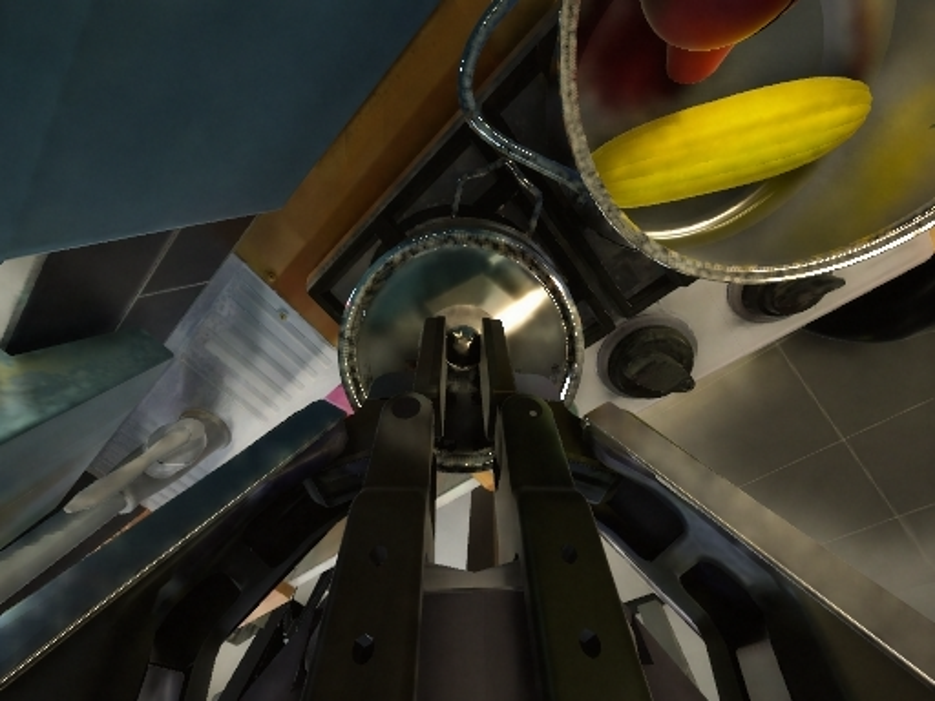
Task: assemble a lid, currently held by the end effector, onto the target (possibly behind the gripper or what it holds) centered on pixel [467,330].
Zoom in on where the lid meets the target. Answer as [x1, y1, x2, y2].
[240, 150, 670, 580]
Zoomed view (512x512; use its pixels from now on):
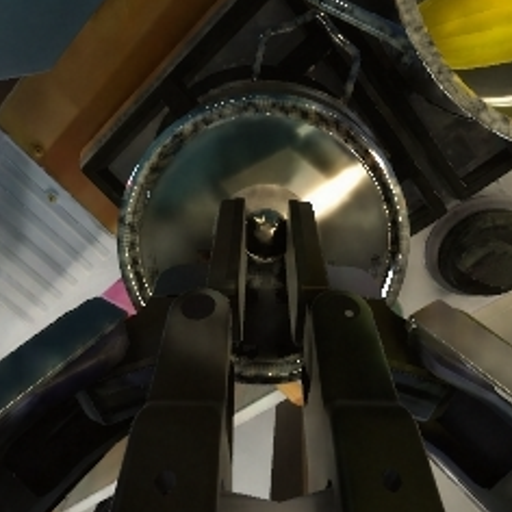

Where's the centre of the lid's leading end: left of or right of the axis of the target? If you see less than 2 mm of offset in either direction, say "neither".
neither

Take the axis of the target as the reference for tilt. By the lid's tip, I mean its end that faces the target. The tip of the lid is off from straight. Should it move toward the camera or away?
toward

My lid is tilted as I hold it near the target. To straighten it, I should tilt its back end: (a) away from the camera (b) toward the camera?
a
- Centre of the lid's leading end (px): (264, 237)
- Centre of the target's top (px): (271, 214)
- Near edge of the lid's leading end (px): (298, 113)
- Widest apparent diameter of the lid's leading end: 261 px
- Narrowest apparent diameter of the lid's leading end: 259 px
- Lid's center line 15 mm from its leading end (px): (264, 235)
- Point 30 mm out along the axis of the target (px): (262, 245)

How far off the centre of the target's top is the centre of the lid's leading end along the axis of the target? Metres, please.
Can't tell exactly from this far: roughly 0.0180 to 0.0330 m. A closer look would settle it.
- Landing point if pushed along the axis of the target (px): (270, 214)
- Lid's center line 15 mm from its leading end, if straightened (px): (258, 256)
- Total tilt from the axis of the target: 27°
